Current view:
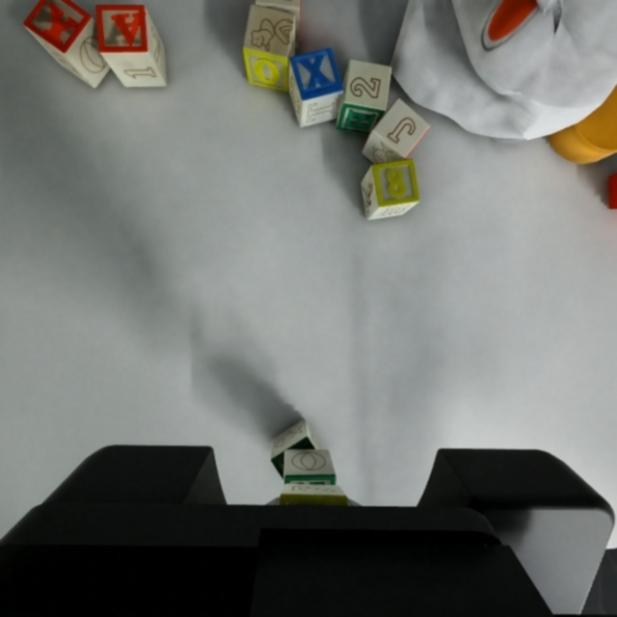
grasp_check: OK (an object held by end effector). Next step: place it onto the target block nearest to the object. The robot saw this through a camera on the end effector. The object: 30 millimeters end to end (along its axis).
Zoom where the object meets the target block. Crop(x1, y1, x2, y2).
crop(200, 420, 370, 590)
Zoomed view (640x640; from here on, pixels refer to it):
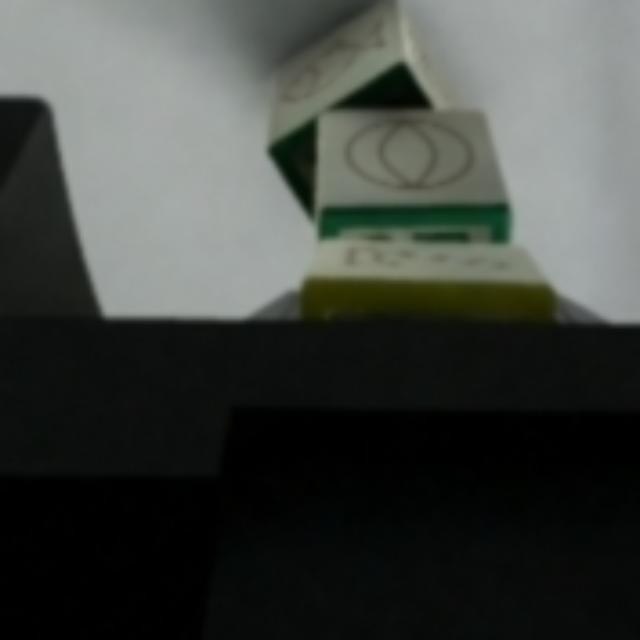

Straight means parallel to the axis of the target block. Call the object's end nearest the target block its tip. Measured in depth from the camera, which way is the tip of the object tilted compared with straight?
Away from the camera

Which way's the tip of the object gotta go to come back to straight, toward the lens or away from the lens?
Toward

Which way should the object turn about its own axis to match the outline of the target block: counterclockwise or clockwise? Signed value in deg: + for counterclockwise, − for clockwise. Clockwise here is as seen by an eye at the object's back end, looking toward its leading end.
1

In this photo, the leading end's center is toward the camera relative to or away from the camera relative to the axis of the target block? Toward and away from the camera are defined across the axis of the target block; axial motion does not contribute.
toward

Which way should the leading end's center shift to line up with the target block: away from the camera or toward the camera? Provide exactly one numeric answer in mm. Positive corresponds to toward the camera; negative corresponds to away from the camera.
-4.2
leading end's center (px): (420, 369)
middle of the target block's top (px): (413, 304)
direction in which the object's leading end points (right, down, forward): [-0.01, 0.40, 0.91]

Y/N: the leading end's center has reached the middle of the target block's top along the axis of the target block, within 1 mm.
no
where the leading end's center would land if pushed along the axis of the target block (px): (409, 277)
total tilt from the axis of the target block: 25°
